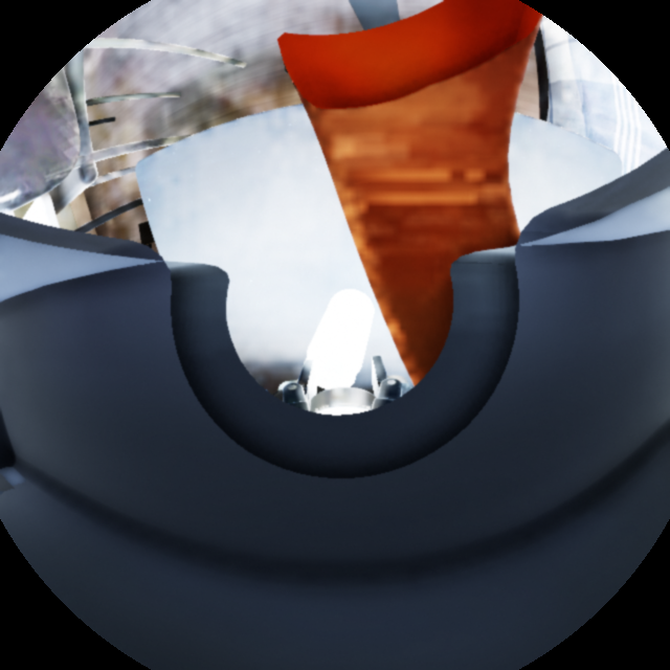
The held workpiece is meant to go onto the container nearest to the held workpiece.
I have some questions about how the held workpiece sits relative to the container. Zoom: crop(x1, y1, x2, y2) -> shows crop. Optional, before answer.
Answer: crop(270, 300, 430, 460)
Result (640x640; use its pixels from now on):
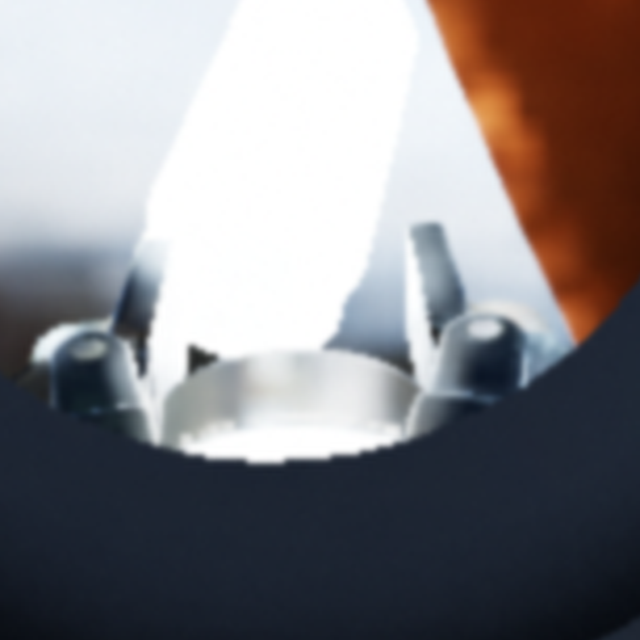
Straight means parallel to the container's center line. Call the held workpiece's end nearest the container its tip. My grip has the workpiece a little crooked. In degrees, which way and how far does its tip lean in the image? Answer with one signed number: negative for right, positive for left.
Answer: 14.7°
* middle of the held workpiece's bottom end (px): [296, 422]
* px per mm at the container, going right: 5.6
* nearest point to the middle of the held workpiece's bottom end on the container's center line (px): [193, 408]
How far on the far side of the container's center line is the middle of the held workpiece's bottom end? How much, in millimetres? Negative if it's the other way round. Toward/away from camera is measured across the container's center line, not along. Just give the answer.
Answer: -5.6
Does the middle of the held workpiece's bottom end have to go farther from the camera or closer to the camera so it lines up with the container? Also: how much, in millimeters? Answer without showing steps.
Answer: farther, 5.6 mm
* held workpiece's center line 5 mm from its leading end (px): [296, 450]
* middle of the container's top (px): [235, 295]
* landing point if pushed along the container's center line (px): [329, 304]
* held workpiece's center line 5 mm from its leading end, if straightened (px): [288, 447]
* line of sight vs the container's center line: 51.0 degrees
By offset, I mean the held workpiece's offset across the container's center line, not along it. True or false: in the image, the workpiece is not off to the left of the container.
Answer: True
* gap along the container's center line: 25.7 mm
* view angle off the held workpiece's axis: 60.8 degrees
